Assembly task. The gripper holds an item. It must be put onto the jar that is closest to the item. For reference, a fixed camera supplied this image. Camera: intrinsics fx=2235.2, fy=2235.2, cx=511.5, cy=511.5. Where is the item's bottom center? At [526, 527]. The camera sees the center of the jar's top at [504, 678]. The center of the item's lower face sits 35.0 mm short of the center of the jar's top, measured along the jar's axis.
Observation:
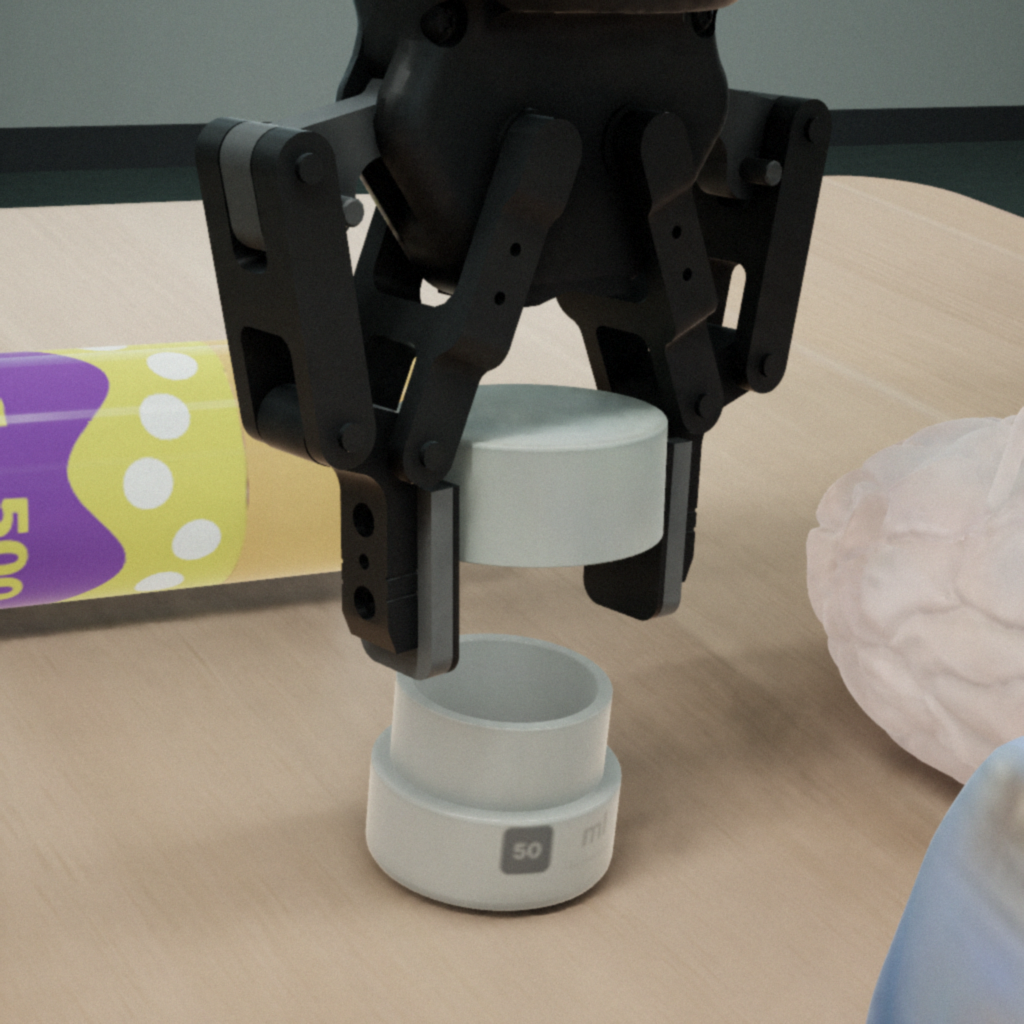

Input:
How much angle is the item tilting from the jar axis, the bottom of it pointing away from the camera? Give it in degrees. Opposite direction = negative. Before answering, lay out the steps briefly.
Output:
If it were straight, the item would be seen about 68° from end-on
It's seen about 74° from end-on
Its upper end leans 74 - 68 = 6° away from the camera, so its bottom points towards the camera
Answer: -6

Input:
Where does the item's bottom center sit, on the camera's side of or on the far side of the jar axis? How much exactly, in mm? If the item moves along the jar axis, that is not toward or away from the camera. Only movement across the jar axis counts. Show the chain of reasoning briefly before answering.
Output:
Bottom at [526, 527], jar at [504, 678]
Gap along the axis ≈ 35.0 mm
Pushed straight on, it lands at [510, 689]
Its miss has a component of 10.2 px towards the camera
Scale that way ≈ 2.16 px/mm
Offset = 10.2 / 2.16 = 4.7 mm
Answer: Camera's side, 4.7 mm

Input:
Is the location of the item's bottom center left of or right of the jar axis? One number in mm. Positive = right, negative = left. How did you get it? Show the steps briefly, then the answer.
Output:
Bottom at [526, 527], jar at [504, 678]
Gap along the axis ≈ 35.0 mm
Pushed straight on, it lands at [510, 689]
Its miss has a component of 6.7 px right
Scale that way ≈ 4.96 px/mm
Offset = 6.7 / 4.96 = 1.4 mm
Answer: 1.4

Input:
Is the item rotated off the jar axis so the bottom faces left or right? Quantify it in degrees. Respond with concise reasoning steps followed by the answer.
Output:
Bottom at [526, 527]
20 mm back along its center line: [528, 428]
If it were straight, that would be at [535, 431]
The difference has a component of 7.1 px left
At about 5.21 px/mm, that's 7.1 / 5.21 = 1.4 mm
Its upper end leans asin(1.4 / 20) = 4° that way, so its bottom points right
Answer: Right, 4°

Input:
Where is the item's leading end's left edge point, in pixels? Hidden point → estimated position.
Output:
[389, 523]

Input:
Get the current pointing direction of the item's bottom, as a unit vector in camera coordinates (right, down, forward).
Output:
[-0.02, 0.96, 0.27]
